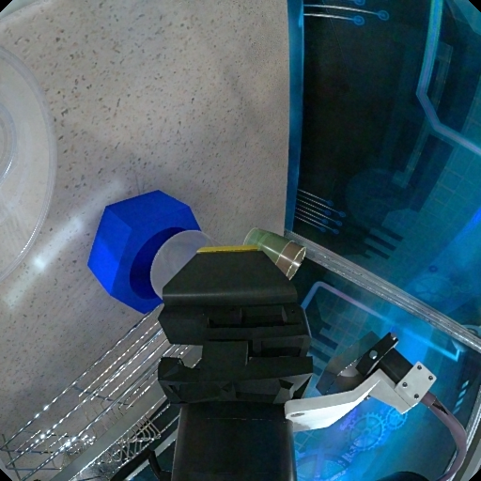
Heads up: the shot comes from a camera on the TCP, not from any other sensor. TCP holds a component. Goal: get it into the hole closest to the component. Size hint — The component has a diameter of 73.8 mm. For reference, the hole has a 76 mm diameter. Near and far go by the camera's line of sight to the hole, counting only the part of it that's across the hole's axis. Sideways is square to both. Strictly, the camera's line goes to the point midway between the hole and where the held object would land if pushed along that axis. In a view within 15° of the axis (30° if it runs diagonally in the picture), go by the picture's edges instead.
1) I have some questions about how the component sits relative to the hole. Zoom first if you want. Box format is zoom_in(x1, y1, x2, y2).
zoom_in(80, 200, 220, 340)
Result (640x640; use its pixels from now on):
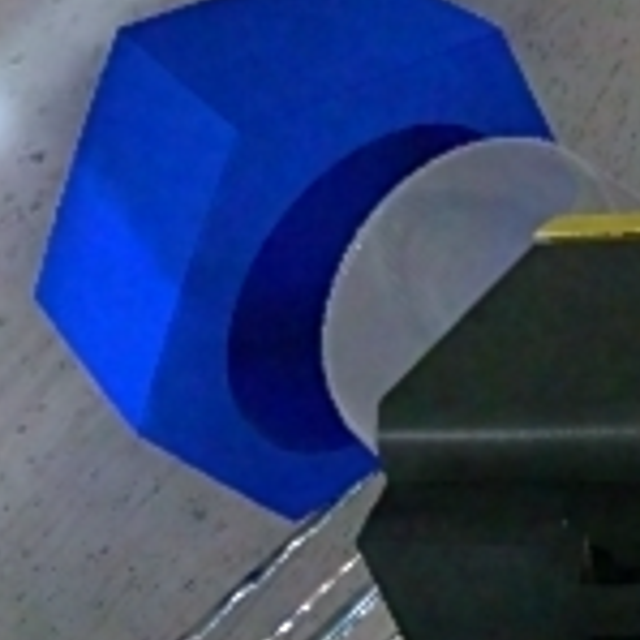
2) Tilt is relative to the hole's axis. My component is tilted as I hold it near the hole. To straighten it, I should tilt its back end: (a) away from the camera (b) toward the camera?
a
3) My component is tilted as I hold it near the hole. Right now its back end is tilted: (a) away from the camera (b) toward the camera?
b
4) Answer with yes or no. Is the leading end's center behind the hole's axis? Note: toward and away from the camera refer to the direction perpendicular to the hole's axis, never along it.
Yes
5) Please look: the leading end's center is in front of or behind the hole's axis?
Behind
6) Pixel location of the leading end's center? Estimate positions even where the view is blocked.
[484, 308]
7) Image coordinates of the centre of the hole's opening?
[386, 297]
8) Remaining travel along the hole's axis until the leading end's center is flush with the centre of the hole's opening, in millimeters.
11.8 mm
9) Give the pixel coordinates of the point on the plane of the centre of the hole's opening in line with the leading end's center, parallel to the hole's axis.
[446, 280]
